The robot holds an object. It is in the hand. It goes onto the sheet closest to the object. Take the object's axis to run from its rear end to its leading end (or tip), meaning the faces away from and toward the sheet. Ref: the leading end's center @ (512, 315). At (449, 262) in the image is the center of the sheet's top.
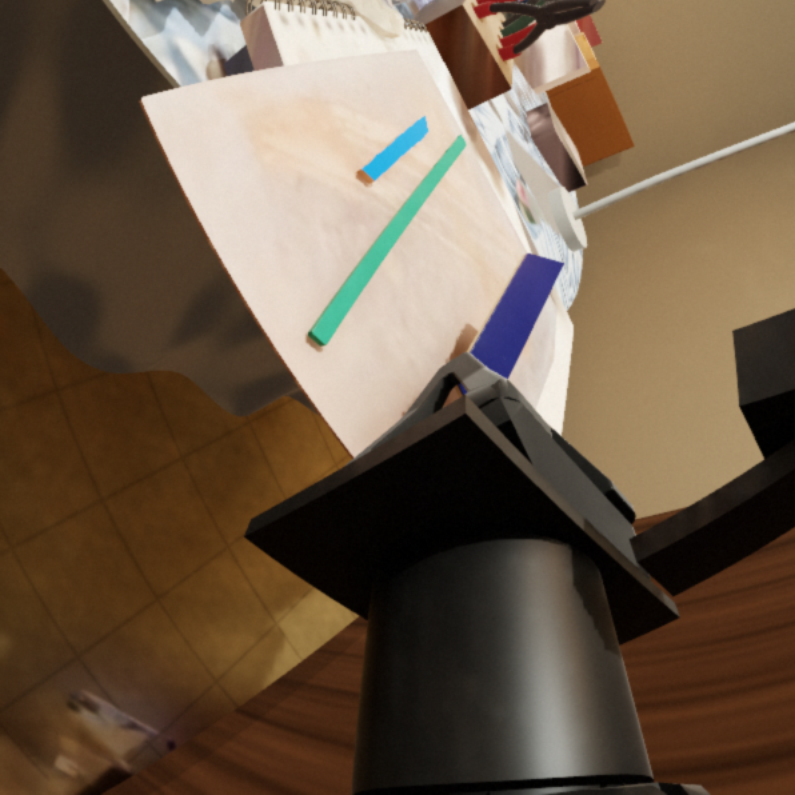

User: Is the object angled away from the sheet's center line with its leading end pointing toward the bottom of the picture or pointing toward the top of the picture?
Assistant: down
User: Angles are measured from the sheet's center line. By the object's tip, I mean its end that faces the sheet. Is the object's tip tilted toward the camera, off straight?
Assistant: No.
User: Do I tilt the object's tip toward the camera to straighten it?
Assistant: Yes.
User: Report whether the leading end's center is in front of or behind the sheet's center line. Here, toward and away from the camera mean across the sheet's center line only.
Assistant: in front
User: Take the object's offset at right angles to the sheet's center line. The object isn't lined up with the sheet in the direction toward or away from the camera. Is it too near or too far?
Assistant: Too near
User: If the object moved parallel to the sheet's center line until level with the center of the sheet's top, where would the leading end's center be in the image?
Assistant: (451, 335)
